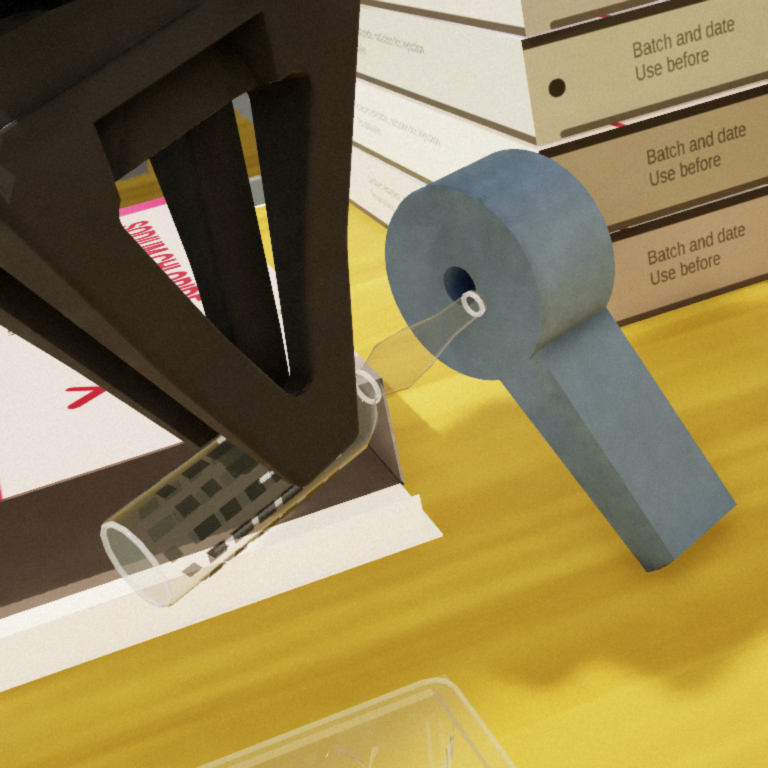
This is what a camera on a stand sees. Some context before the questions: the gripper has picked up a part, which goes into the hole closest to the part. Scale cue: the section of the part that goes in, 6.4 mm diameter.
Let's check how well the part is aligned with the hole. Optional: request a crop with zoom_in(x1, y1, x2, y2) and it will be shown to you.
zoom_in(350, 160, 600, 410)
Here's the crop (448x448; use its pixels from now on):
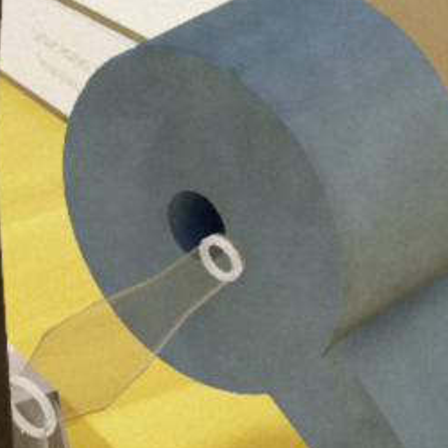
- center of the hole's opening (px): [196, 226]
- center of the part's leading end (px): [238, 244]
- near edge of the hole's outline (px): [218, 213]
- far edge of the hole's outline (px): [174, 239]
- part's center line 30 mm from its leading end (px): [42, 396]
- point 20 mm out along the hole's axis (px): [68, 298]
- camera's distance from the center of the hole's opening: 25.6 cm
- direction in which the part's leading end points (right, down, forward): [0.67, -0.52, 0.52]
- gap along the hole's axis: 3 mm
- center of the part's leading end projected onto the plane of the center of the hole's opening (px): [259, 232]
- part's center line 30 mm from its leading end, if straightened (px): [38, 361]

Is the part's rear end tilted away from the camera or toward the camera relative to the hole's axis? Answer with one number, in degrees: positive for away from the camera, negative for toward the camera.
5

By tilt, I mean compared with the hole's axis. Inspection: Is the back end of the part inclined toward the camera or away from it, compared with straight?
The back end is inclined 5° away from the camera.

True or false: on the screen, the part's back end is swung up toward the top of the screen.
False

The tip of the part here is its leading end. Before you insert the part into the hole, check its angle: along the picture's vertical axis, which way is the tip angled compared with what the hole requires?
Up

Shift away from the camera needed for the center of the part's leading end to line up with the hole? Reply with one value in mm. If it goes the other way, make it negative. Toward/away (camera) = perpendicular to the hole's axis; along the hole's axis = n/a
8

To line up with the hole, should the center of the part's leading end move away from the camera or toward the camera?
away
